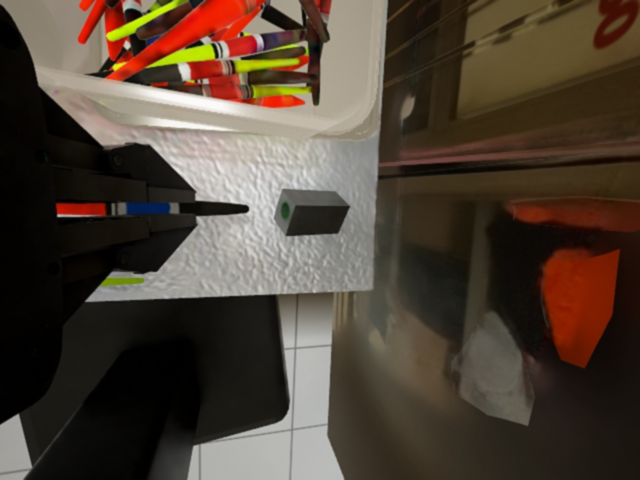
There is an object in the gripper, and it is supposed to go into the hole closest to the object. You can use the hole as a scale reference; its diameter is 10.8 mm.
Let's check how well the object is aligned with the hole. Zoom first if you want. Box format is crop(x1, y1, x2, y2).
crop(180, 160, 300, 280)
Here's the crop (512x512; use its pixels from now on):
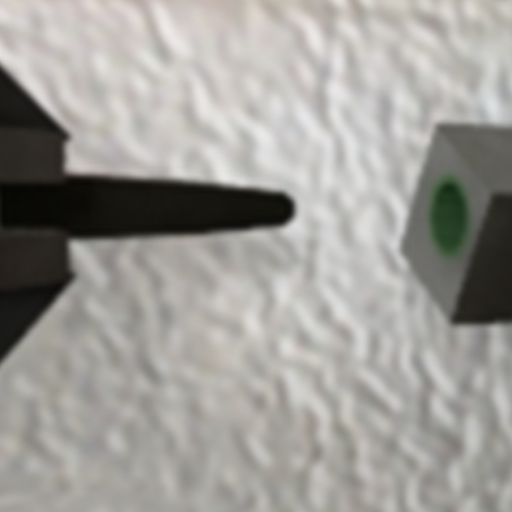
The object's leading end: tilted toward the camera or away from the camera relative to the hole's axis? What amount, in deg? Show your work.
If it were straight, the object would be seen about 67° from end-on
It's seen about 63° from end-on
Its rear end leans 67 - 63 = 4° toward the camera, so its leading end points away from the camera
So: away, 4 deg
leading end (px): (290, 209)
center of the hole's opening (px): (448, 216)
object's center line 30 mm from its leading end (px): (84, 207)
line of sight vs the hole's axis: 61 deg
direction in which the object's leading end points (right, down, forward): [0.76, -0.06, 0.64]
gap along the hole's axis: 24.3 mm
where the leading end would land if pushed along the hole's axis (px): (436, 209)
